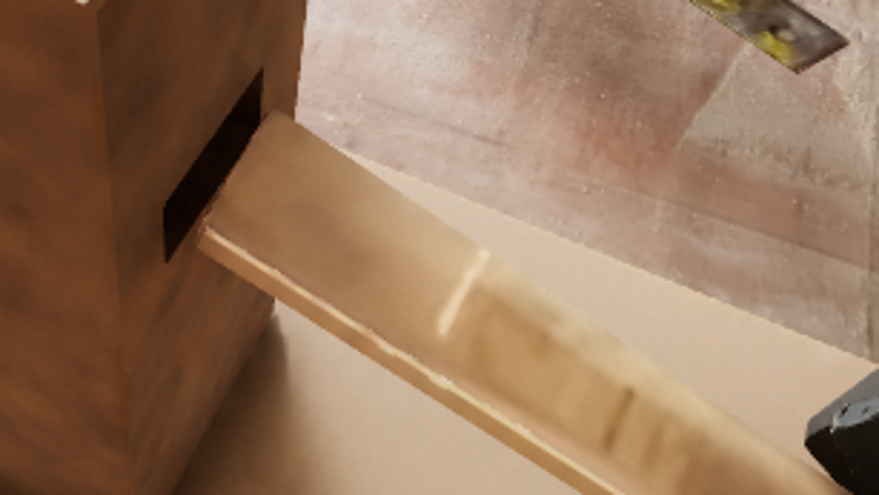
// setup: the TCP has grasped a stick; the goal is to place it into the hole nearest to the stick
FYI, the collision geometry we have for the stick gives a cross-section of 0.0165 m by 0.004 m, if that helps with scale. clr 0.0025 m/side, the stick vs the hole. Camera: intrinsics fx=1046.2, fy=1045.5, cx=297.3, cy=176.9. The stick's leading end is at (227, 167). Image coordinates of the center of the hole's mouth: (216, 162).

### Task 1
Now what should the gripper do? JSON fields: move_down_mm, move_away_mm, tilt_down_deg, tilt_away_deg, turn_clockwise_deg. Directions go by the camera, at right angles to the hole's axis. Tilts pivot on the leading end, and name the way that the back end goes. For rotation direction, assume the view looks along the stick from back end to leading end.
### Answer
{"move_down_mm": -0.1, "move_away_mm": 2.7, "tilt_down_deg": -12, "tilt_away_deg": -10, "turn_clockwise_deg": 2}
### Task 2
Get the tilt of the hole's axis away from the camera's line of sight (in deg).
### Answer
73
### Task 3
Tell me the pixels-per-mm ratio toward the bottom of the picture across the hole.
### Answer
10.2
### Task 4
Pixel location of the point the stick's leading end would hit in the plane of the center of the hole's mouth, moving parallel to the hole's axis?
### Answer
(208, 159)
